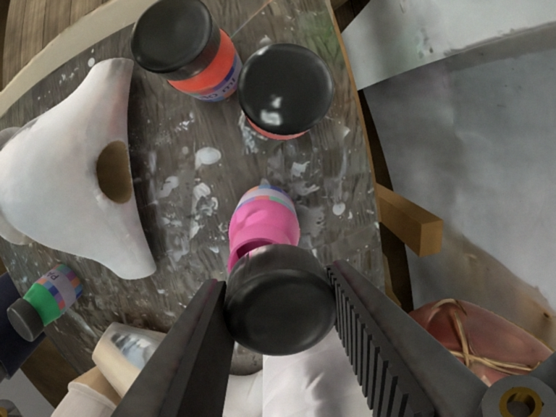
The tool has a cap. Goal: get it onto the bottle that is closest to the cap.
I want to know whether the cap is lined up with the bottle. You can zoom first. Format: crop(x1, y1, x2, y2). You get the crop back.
crop(160, 200, 340, 380)
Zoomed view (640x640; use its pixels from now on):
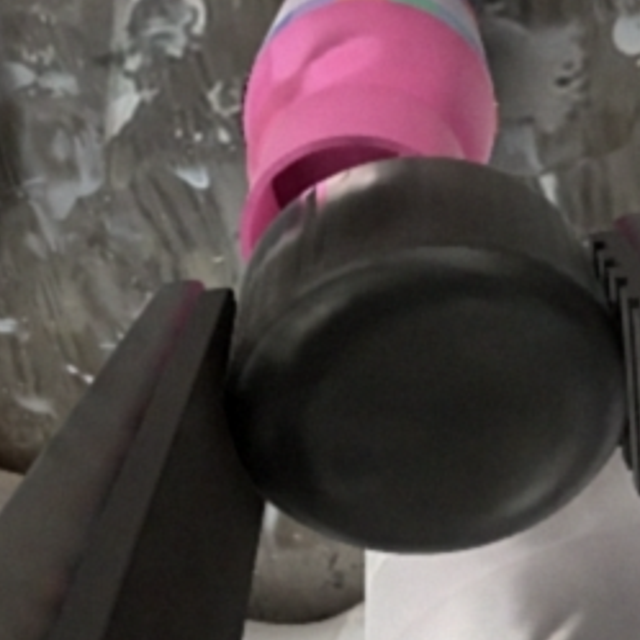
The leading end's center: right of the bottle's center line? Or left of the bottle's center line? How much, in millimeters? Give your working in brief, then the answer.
Leading end at (418, 315), bottle at (357, 243)
Gap along the axis ≈ 18.5 mm
Pushed straight on, it lands at (416, 227)
Its miss has a component of 58.5 px right
Scale that way ≈ 8.5 px/mm
Offset = 58.5 / 8.5 = 6.9 mm
=> Right, 6.9 mm
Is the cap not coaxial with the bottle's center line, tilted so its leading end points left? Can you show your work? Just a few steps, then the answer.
Leading end at (418, 315)
10 mm back along its center line: (425, 376)
If it were straight, that would be at (419, 376)
The difference has a component of 6.0 px right
At about 11.09 px/mm, that's 6.0 / 11.09 = 0.5 mm
Its tail end leans asin(0.5 / 10) = 3° that way, so its leading end points left
=> Yes
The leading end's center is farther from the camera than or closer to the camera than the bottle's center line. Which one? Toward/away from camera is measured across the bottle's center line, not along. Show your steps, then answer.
Leading end at (418, 315), bottle at (357, 243)
Gap along the axis ≈ 18.5 mm
Pushed straight on, it lands at (416, 227)
Its miss has a component of 18.3 px closer to the camera
Scale that way ≈ 7.36 px/mm
Offset = 18.3 / 7.36 = 2.5 mm
=> Closer
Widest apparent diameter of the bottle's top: 236 px
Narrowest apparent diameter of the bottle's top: 202 px
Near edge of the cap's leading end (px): (427, 153)
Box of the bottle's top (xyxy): [241, 135, 474, 338]
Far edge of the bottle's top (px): (354, 339)
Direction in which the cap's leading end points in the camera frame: [-0.07, -0.28, 0.96]
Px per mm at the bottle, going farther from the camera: 7.3
